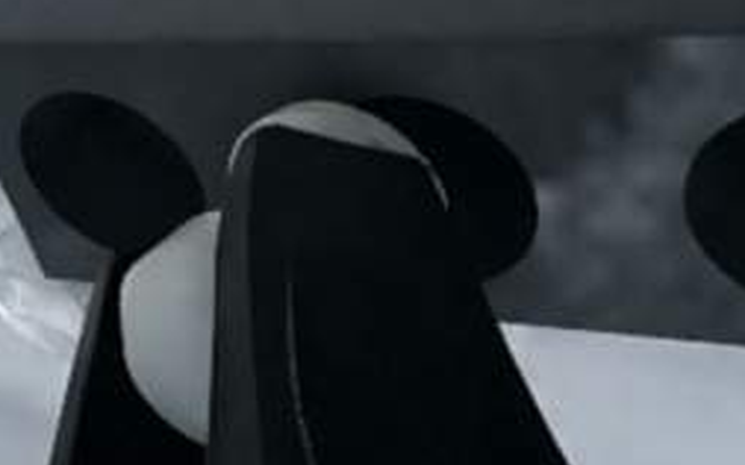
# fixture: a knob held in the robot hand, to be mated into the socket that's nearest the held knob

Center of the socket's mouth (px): (419, 194)
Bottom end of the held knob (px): (347, 194)
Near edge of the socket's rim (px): (464, 114)
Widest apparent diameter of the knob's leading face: 226 px
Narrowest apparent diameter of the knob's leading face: 155 px
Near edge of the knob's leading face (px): (384, 119)
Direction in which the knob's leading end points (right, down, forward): [0.47, -0.51, 0.72]
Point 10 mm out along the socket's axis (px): (391, 250)
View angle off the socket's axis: 45°
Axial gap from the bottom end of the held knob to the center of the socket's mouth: 3.6 mm
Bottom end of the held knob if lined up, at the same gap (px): (410, 213)
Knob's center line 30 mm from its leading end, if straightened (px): (241, 382)
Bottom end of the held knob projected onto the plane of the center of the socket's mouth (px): (358, 175)
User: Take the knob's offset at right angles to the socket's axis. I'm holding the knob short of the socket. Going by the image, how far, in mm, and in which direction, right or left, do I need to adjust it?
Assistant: 7.5 mm, right
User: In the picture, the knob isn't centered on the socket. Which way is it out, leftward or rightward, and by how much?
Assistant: Leftward, 7.5 mm
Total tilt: 6°
